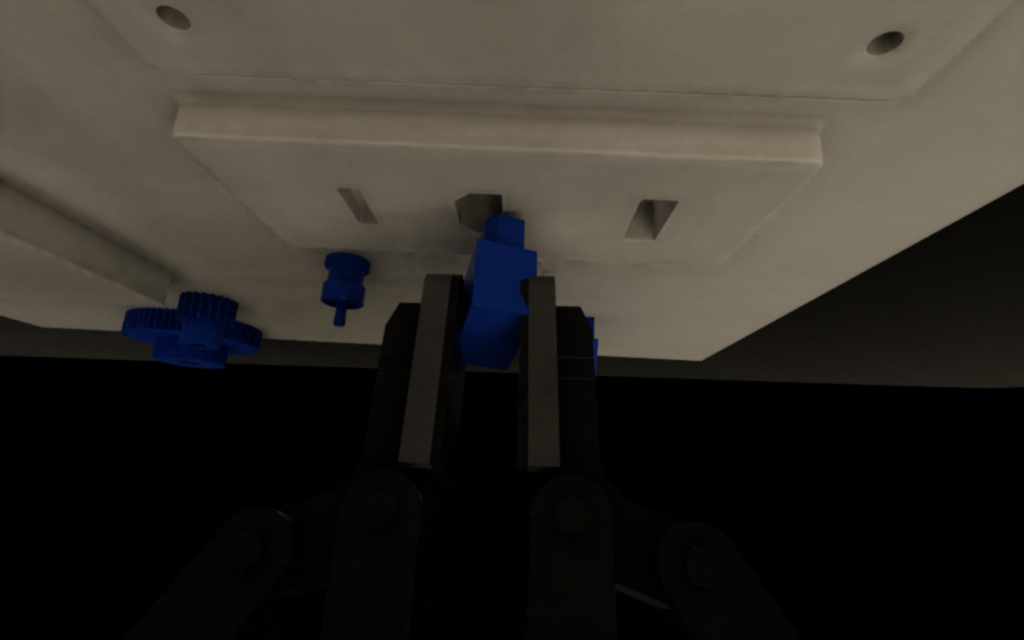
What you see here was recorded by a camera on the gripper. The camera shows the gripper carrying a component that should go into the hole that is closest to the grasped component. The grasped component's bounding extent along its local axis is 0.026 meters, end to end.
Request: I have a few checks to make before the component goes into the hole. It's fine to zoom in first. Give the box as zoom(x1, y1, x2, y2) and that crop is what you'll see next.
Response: zoom(360, 100, 640, 380)
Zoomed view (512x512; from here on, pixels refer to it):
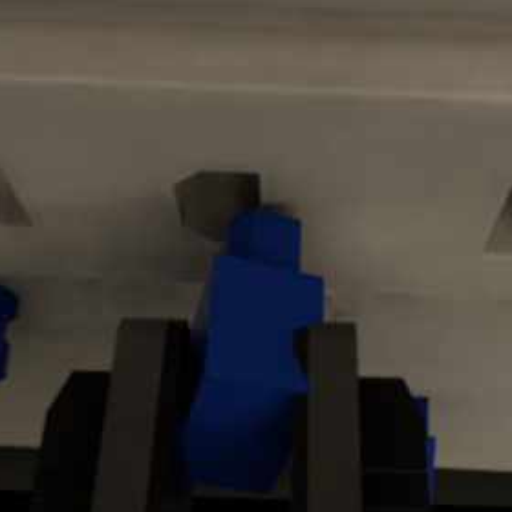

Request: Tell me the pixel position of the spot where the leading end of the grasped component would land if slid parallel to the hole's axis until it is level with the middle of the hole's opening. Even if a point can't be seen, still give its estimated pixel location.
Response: (253, 219)

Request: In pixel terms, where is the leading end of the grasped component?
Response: (250, 259)

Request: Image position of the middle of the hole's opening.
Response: (219, 210)

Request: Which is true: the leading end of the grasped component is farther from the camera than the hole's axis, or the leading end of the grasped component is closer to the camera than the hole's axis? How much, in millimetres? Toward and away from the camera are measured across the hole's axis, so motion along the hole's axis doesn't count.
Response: Farther, 1.5 mm

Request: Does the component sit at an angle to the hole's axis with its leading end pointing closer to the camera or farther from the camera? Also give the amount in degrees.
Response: Farther, 20°

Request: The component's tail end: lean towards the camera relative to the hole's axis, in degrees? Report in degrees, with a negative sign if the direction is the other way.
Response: 20
